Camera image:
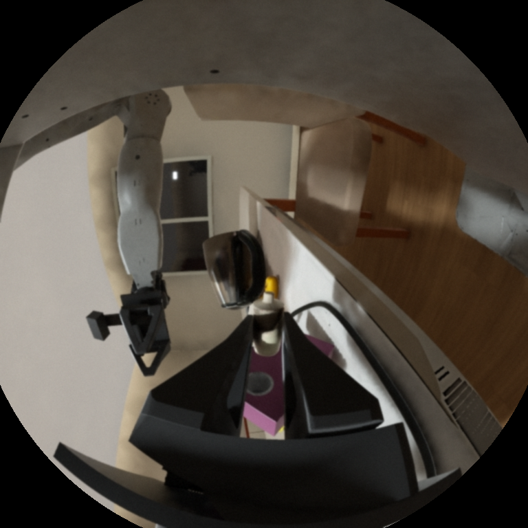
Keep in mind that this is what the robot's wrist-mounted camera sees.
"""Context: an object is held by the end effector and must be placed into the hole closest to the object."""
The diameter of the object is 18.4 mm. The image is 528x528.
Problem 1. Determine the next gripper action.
Swing the object's tail end 7° closer to the camera, pivoting on its leading end. Shift the object 5.6 mm left. Then slide it straight in.
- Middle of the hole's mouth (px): (257, 383)
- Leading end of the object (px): (266, 349)
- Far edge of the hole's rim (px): (258, 373)
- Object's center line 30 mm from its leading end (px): (268, 307)
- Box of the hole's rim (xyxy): [244, 373, 270, 393]
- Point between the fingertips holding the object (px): (268, 321)
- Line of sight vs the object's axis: 53°
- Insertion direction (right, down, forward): [-0.01, 0.94, 0.33]
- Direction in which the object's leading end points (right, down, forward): [-0.03, 0.98, 0.22]
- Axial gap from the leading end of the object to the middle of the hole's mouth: 37.0 mm
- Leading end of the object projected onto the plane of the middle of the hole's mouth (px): (265, 383)
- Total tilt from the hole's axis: 7°
